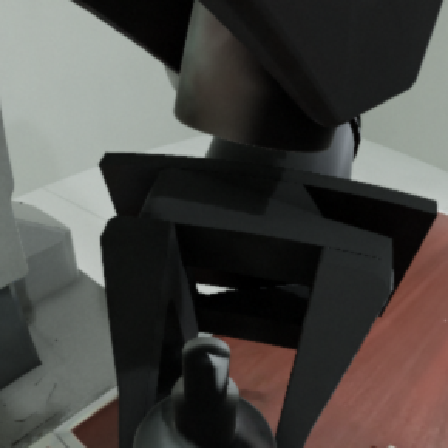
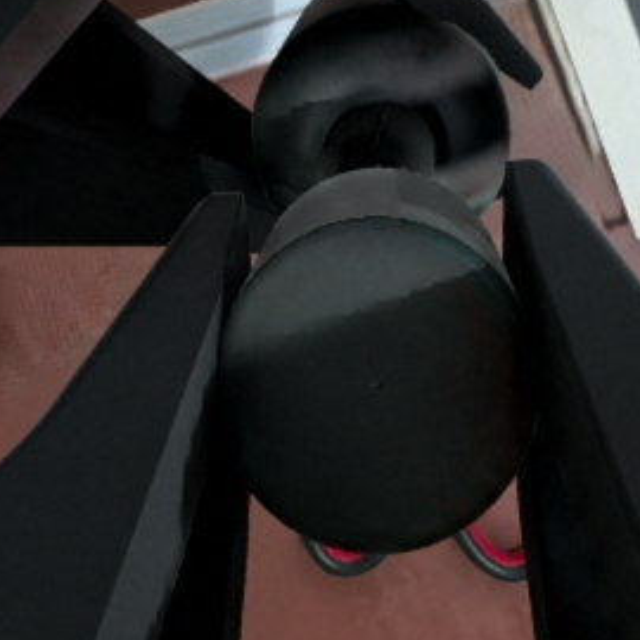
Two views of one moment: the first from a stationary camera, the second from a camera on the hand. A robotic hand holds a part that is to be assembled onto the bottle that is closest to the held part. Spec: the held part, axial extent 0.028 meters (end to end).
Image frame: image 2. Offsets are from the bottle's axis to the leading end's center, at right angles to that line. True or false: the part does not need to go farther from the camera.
False
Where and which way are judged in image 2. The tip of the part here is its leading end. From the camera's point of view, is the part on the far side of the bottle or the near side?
The near side
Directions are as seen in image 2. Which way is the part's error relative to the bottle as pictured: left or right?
Right
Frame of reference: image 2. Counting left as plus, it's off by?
-2 mm
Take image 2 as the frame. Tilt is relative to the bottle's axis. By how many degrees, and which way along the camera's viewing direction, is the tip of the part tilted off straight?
8.7° away from the camera
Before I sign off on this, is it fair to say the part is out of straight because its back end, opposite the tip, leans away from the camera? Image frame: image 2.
No
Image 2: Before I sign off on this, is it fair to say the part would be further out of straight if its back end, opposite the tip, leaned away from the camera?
No
